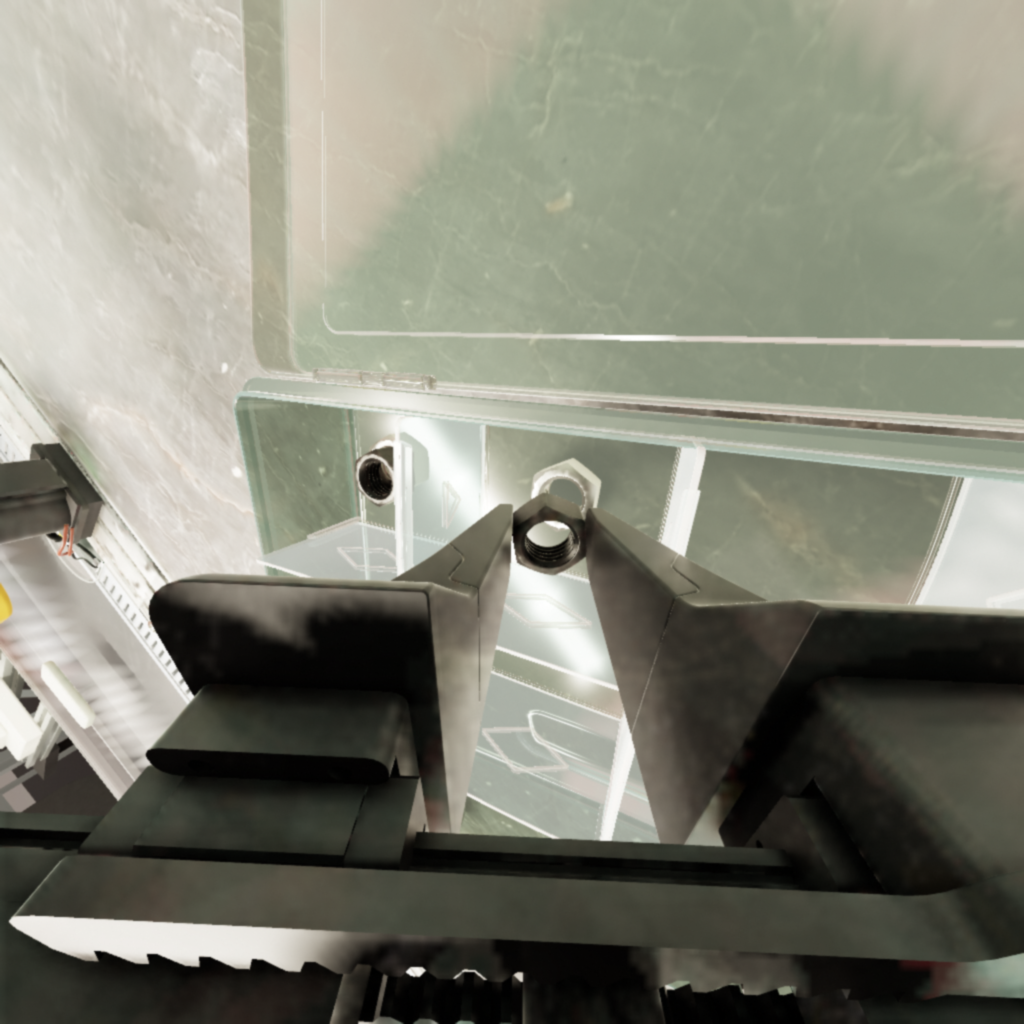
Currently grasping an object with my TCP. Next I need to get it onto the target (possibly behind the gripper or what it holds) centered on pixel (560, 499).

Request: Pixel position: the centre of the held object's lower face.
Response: (547, 525)
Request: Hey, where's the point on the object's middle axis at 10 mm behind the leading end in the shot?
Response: (549, 541)
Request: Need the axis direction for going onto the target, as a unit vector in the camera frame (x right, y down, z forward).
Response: [0.37, -0.29, 0.88]
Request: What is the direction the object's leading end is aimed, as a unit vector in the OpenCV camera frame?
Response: [0.02, -0.45, 0.89]
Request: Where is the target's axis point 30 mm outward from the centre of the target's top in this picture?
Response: (534, 527)
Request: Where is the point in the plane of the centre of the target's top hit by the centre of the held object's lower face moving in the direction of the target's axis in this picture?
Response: (561, 509)
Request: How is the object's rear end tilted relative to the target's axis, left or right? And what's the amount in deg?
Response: Right, 20°
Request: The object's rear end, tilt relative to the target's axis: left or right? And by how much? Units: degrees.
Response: Right, 20°
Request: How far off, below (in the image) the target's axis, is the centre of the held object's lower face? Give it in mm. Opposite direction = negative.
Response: 4
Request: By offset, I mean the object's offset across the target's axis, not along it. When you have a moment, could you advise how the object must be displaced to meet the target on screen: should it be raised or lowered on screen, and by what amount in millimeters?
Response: Raised, 4 mm
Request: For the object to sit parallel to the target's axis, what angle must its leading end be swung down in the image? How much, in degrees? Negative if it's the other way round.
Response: 9
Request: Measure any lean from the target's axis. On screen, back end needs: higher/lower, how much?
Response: Higher, 9°
